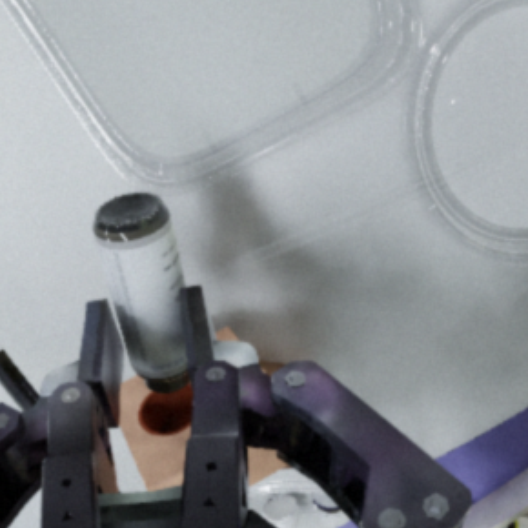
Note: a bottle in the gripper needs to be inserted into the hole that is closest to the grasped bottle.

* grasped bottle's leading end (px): [168, 375]
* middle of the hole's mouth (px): [170, 407]
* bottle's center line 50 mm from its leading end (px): [141, 263]
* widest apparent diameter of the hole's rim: 62 px
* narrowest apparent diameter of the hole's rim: 44 px
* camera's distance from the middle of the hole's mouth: 23.1 cm
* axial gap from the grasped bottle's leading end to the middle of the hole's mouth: 25 mm
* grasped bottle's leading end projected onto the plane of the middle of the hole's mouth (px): [188, 415]

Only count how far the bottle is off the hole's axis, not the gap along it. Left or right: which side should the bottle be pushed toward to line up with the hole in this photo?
left

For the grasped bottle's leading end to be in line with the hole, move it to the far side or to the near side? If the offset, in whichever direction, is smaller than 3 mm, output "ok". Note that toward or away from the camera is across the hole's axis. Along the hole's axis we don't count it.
far side

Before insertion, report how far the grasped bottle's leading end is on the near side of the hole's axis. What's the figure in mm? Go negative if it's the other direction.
+8
